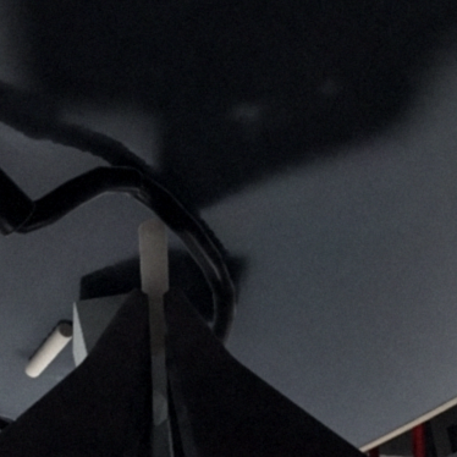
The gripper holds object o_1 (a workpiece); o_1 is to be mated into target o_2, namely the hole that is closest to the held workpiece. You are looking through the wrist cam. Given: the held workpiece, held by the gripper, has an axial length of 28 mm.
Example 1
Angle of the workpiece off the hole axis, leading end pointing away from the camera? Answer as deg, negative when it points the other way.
-15

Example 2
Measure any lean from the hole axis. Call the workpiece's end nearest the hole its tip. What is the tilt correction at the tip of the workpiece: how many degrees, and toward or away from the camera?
15° away from the camera

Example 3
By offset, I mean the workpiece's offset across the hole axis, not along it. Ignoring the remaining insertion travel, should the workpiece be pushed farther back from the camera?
No.

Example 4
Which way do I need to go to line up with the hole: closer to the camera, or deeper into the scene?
Closer to the camera.

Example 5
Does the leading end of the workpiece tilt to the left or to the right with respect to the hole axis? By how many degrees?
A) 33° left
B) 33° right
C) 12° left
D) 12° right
D

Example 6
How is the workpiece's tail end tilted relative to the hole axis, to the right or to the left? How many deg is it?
12° left

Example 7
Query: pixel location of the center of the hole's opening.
(146, 407)

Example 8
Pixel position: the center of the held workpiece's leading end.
(157, 349)

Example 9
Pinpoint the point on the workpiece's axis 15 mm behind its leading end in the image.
(155, 288)

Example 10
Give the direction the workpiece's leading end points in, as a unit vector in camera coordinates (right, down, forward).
[0.04, 0.88, 0.47]

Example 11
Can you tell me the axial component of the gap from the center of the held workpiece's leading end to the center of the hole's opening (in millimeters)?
19.5

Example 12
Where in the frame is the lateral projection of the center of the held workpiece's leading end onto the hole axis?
(157, 366)

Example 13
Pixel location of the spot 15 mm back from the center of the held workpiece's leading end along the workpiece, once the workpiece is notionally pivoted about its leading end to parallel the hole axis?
(168, 307)

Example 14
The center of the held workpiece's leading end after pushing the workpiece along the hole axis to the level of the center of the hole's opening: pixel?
(147, 392)
